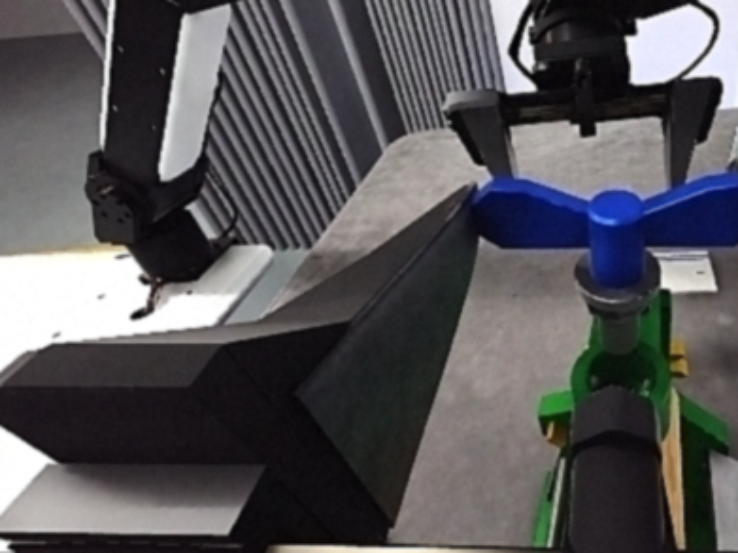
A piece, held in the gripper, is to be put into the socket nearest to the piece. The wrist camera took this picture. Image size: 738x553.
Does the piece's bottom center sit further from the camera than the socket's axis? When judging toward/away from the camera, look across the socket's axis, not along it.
yes
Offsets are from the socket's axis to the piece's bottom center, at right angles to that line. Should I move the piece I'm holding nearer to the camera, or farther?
I should move it nearer.
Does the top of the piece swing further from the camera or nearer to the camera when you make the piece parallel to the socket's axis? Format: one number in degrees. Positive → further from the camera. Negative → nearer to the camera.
1
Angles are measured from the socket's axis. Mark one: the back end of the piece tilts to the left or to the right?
right
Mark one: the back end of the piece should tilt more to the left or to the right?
left
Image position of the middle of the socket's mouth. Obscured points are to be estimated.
(620, 375)
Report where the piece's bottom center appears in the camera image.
(619, 341)
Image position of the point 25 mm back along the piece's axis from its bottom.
(617, 283)
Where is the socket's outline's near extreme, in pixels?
(622, 406)
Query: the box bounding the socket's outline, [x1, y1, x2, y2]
[586, 348, 654, 406]
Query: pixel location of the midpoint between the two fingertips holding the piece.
(616, 195)
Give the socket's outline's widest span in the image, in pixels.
68
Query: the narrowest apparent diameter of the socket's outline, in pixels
58
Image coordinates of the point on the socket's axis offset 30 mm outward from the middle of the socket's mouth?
(615, 303)
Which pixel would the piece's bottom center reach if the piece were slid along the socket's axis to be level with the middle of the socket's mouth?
(619, 348)
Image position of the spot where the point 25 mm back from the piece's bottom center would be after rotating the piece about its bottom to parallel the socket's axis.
(615, 282)
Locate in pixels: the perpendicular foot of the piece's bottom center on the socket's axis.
(619, 369)
